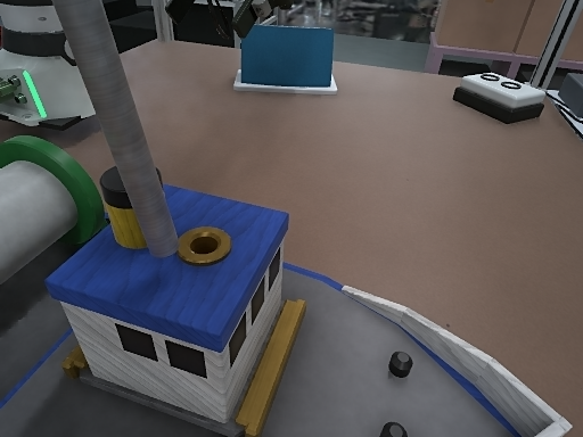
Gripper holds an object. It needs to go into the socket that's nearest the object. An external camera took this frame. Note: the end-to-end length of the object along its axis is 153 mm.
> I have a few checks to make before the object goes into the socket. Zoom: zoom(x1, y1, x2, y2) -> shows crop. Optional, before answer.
zoom(50, 140, 260, 350)
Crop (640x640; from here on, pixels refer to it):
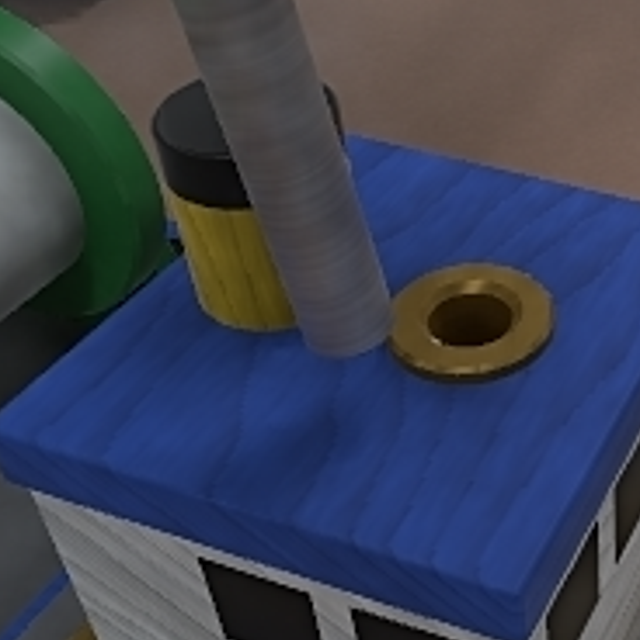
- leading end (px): (356, 341)
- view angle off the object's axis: 51.2 degrees
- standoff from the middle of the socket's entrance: 5.9 mm
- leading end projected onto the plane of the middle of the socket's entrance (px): (364, 388)
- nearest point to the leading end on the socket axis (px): (464, 267)
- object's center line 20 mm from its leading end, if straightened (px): (321, 156)
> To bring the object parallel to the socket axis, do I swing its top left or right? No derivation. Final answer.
right
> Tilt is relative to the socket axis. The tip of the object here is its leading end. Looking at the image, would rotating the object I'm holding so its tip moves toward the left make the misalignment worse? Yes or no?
No
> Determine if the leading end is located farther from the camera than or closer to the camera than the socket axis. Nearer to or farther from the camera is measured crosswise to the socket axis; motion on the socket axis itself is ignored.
closer
